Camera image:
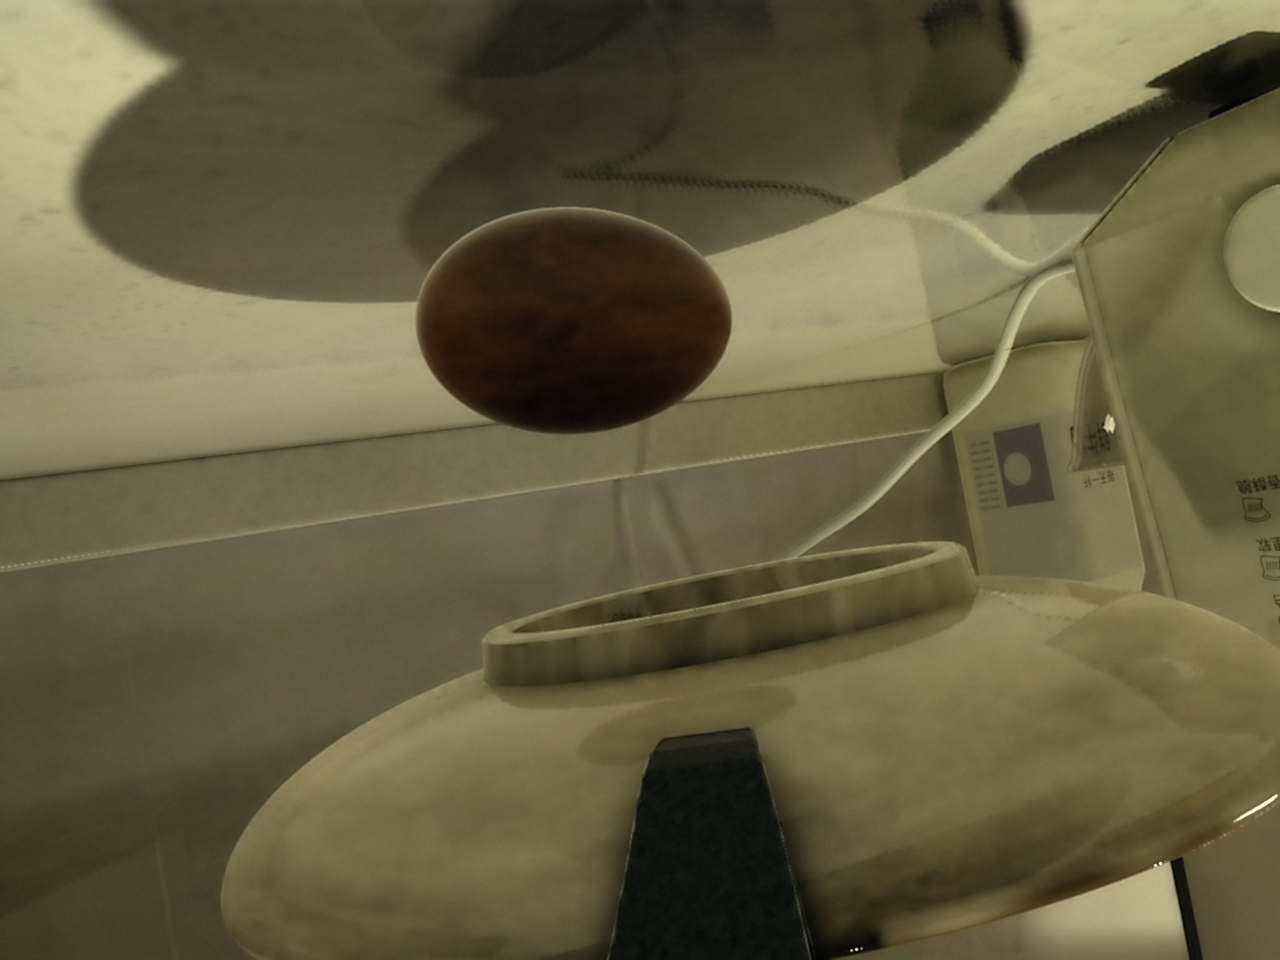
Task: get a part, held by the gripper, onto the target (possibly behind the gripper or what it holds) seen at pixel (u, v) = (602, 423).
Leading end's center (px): (722, 583)
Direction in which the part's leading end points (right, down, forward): [-0.19, -0.98, 0.04]
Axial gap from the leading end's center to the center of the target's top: 33.2 mm
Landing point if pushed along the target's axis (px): (689, 403)
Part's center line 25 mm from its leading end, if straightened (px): (747, 720)
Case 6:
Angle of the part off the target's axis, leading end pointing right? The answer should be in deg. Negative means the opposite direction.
-1
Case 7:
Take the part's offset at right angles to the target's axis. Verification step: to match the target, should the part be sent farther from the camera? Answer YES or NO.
YES
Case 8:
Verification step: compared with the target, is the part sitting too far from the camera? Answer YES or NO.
NO
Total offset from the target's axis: 17.9 mm
